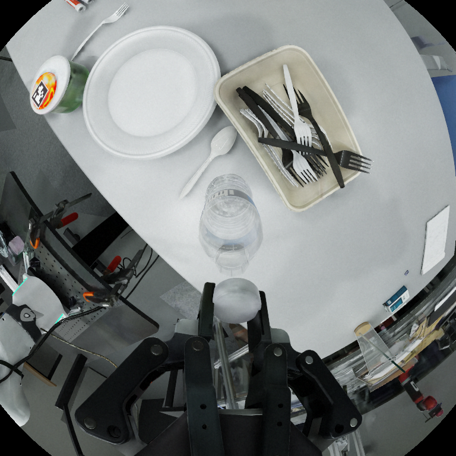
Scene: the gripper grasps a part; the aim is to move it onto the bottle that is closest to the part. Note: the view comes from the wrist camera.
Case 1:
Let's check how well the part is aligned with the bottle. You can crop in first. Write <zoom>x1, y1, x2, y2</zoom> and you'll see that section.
<zoom>190, 230, 290, 330</zoom>
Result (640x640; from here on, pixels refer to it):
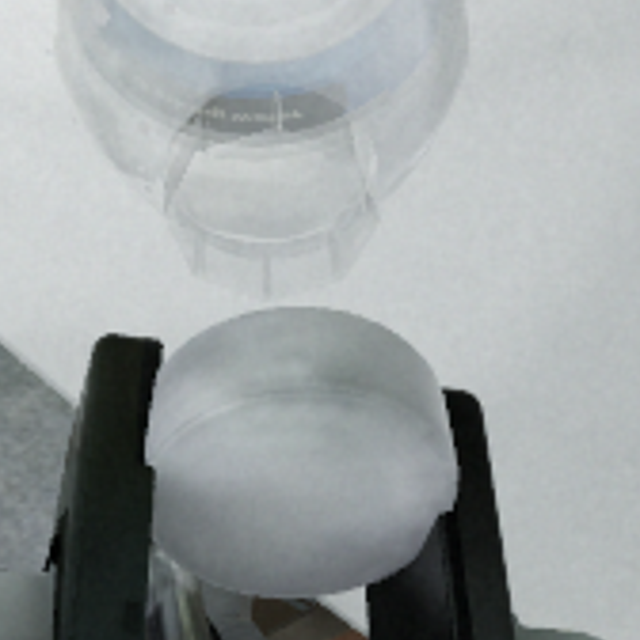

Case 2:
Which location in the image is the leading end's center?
(292, 417)

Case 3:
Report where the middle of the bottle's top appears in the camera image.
(274, 219)

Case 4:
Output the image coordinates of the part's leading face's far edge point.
(298, 516)

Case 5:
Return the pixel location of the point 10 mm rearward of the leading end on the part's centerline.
(297, 489)

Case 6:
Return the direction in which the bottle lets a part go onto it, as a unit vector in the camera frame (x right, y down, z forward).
[-0.01, -0.42, 0.91]

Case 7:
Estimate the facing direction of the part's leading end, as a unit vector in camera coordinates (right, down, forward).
[-0.01, -0.40, 0.91]

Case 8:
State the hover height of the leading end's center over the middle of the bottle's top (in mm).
26 mm

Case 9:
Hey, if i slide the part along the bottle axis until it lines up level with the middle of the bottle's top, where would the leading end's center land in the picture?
(283, 262)

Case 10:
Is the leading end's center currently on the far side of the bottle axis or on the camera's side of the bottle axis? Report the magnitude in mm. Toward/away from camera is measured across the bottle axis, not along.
Far side, 6 mm

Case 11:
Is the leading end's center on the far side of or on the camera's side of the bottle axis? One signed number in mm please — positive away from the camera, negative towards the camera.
+6
